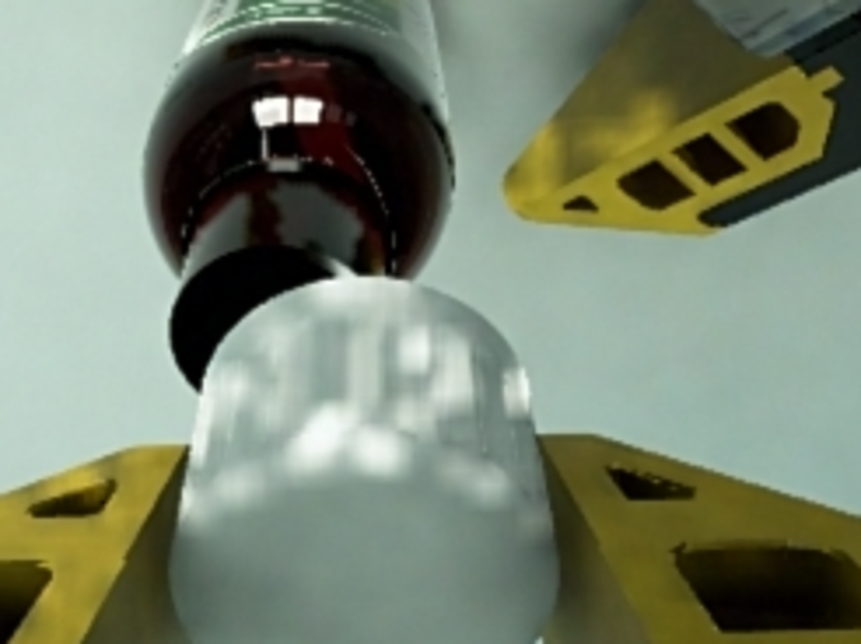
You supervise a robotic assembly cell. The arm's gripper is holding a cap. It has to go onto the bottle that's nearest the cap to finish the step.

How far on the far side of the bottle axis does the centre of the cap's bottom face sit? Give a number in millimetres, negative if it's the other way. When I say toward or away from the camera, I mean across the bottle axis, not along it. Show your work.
Leading end at (365, 411), bottle at (277, 338)
Gap along the axis ≈ 25.4 mm
Pushed straight on, it lands at (366, 259)
Its miss has a component of 84.6 px to the near side
Scale that way ≈ 7.24 px/mm
Offset = 84.6 / 7.24 = 11.7 mm
So: -11.7
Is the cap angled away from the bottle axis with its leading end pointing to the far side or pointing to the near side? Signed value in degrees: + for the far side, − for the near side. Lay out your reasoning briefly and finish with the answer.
If it were straight, the cap would be seen about 40° from end-on
It's seen about 42° from end-on
Its rear end leans 42 - 40 = 2° to the far side, so its leading end points to the near side
So: -2
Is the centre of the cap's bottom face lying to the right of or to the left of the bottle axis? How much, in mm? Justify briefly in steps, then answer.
Leading end at (365, 411), bottle at (277, 338)
Gap along the axis ≈ 25.4 mm
Pushed straight on, it lands at (366, 259)
Its miss has a component of 83.2 px right
Scale that way ≈ 8.63 px/mm
Offset = 83.2 / 8.63 = 9.6 mm
So: 9.6 mm right
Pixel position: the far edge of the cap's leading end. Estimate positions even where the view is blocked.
(352, 529)
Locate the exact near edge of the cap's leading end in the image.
(379, 275)
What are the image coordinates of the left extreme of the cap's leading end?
(201, 400)
